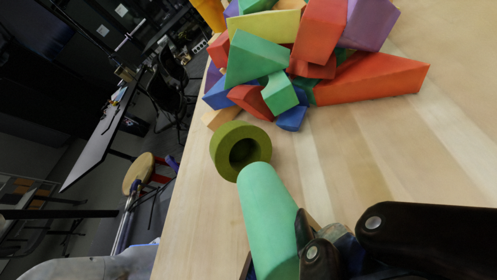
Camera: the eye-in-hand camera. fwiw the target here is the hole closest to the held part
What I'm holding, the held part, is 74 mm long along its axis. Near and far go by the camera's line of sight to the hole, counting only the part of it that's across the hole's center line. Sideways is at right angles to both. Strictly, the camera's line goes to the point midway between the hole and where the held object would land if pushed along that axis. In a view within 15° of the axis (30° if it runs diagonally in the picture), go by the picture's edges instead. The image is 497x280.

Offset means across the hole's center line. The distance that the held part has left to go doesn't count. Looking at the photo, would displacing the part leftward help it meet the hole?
No
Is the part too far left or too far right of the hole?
left
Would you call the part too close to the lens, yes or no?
No
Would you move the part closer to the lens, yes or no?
Yes
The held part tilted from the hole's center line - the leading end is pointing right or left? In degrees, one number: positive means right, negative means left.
12
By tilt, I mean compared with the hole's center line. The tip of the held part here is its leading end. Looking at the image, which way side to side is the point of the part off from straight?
Right
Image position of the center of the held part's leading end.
(256, 179)
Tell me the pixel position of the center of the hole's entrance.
(245, 155)
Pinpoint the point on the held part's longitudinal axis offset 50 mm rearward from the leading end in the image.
(277, 231)
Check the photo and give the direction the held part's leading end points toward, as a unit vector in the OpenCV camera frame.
[-0.21, -0.39, 0.90]
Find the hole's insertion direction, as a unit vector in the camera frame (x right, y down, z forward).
[-0.40, -0.28, 0.87]
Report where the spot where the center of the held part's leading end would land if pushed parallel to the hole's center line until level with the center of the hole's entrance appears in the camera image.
(241, 162)
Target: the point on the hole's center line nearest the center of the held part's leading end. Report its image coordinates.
(261, 171)
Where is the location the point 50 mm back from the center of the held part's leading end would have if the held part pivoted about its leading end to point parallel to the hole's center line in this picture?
(292, 221)
